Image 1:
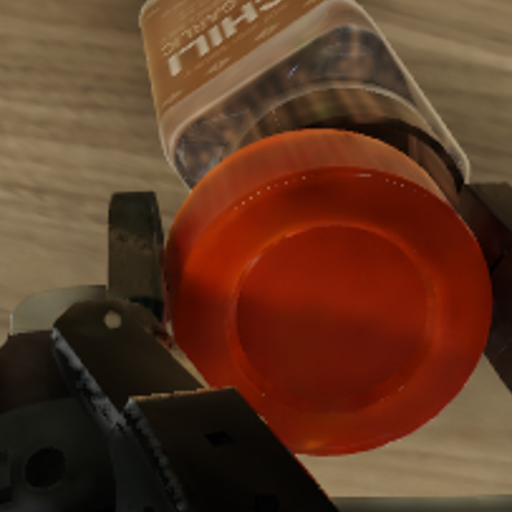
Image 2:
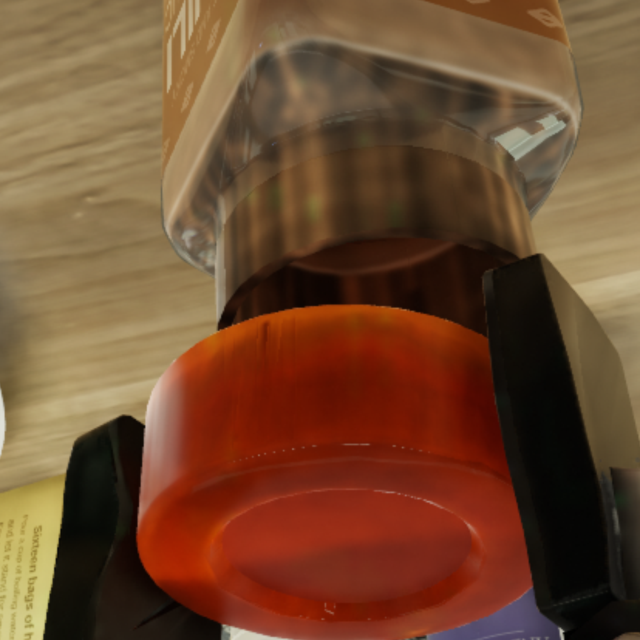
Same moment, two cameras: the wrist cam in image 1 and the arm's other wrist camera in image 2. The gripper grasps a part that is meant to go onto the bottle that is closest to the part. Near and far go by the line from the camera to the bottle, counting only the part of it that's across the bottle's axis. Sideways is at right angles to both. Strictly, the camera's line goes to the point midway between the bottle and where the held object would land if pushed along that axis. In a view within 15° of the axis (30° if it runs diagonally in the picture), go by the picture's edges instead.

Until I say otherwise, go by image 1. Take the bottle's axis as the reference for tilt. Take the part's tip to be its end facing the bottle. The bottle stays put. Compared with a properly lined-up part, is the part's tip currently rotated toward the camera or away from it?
The tip is rotated 5.7° away from the camera.
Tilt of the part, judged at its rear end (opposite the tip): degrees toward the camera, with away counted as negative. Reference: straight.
5.7°
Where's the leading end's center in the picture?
(310, 269)
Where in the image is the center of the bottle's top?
(349, 224)
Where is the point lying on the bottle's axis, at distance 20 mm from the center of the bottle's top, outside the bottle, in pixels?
(383, 292)
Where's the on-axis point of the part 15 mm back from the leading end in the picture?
(331, 315)
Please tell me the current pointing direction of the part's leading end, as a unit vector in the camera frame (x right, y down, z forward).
[0.02, -0.27, 0.96]
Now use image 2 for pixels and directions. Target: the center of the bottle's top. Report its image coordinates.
(383, 334)
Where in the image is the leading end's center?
(344, 429)
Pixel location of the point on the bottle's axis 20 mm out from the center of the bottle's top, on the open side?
(402, 495)
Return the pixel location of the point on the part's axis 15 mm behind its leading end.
(345, 550)
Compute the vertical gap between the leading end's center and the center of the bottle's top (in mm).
8 mm
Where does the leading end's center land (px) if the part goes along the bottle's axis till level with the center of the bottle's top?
(339, 368)
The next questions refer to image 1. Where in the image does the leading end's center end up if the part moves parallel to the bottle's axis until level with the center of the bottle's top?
(299, 242)
